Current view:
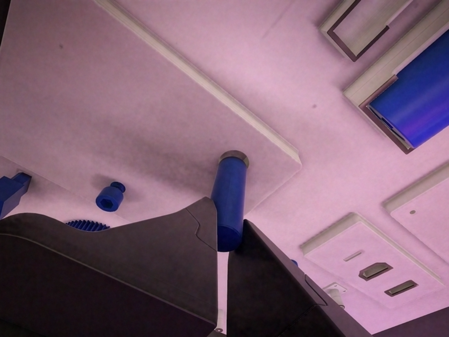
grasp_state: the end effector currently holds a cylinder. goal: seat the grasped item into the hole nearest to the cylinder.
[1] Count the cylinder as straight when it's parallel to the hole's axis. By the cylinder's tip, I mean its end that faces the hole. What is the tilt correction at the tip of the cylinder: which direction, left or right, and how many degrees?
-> Left, 4°

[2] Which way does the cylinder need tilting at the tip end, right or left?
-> Left

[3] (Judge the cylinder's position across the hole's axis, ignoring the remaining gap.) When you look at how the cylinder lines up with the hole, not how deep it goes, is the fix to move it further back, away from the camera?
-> No

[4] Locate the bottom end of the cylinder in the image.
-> (232, 168)

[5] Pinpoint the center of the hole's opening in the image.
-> (233, 163)

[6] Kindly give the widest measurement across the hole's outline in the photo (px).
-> 30 px

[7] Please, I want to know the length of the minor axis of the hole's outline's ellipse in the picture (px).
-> 25 px

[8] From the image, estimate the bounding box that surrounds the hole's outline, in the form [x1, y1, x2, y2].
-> [218, 150, 248, 175]

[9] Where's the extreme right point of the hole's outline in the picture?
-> (248, 163)

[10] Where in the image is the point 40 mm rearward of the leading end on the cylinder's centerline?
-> (224, 221)

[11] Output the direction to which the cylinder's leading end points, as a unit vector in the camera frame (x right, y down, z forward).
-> [0.12, -0.55, 0.82]

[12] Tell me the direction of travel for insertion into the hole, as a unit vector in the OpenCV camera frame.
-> [0.04, -0.55, 0.83]

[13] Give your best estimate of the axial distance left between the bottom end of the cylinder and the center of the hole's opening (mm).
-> 2.3 mm

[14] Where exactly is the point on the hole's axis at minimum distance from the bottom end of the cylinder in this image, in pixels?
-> (233, 165)

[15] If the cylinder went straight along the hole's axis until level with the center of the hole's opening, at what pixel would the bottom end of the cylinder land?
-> (232, 166)
